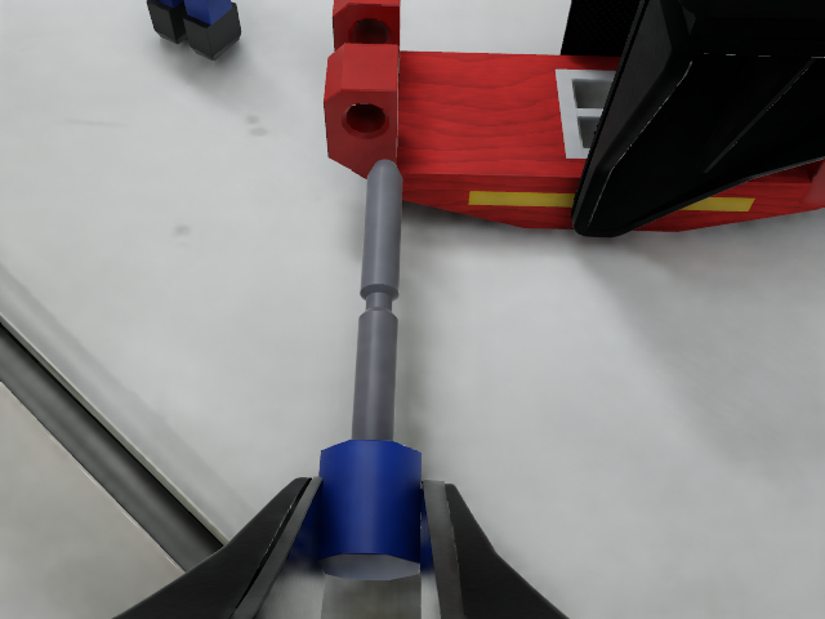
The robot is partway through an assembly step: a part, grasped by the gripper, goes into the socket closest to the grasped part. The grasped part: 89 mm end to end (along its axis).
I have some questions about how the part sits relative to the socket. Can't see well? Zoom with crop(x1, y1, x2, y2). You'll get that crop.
crop(210, 0, 550, 340)
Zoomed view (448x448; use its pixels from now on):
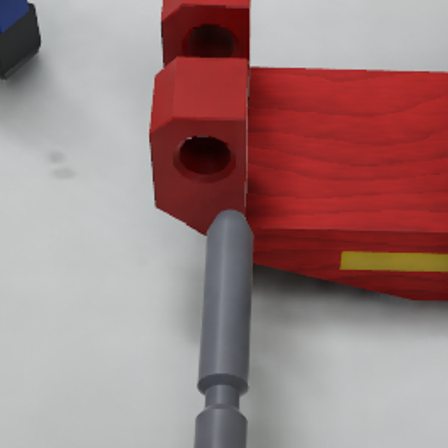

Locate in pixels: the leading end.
(230, 218)

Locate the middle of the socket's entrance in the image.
(211, 47)

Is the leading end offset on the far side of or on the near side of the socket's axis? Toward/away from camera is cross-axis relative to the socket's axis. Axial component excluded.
far side

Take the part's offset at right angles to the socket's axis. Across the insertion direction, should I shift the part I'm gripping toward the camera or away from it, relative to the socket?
I should shift it toward the camera.

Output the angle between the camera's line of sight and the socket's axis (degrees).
39.1 degrees

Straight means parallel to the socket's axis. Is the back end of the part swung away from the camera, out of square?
Yes

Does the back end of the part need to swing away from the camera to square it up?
No

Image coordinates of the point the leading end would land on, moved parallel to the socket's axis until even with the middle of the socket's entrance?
(235, 80)

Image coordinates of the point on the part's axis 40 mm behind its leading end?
(221, 419)

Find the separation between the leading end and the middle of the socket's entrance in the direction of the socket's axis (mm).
34.7 mm

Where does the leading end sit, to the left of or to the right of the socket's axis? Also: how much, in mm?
right, 4.9 mm

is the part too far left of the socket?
no
